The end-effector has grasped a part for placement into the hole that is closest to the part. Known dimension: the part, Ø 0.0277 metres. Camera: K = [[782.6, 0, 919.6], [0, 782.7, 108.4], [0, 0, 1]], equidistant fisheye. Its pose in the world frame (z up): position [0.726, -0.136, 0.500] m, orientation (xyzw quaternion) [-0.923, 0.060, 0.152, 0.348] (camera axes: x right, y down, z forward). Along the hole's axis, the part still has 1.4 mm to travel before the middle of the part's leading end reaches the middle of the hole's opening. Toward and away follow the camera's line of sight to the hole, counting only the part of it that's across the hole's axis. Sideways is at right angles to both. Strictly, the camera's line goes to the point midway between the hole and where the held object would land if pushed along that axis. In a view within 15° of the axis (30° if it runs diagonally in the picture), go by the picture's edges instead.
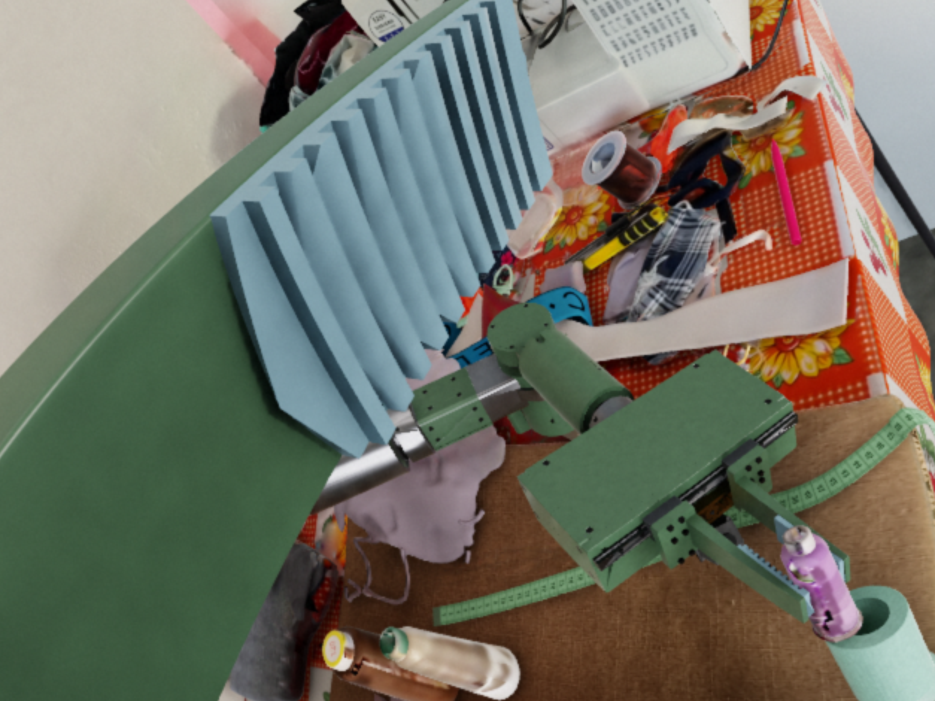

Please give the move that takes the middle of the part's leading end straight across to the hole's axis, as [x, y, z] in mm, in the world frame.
[12.3, 5.7, -4.3]

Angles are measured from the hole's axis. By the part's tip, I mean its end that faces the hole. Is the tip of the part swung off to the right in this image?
No.

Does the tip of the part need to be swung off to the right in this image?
Yes.

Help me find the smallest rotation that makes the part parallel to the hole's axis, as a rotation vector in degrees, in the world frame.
[-1, -2, 2]

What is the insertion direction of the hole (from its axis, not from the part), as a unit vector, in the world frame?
[0.00, -0.61, -0.79]

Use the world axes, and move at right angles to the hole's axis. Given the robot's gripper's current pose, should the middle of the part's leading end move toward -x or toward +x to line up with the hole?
+x

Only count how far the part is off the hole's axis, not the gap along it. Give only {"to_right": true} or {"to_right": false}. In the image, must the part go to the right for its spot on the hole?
{"to_right": true}

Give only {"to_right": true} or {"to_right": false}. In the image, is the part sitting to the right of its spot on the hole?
{"to_right": false}
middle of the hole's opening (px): [863, 616]
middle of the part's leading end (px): [838, 623]
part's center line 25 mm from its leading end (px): [824, 593]
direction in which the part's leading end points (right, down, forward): [0.22, 0.96, 0.19]
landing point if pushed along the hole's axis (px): [838, 625]
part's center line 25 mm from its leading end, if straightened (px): [822, 593]
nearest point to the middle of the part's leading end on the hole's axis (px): [862, 614]
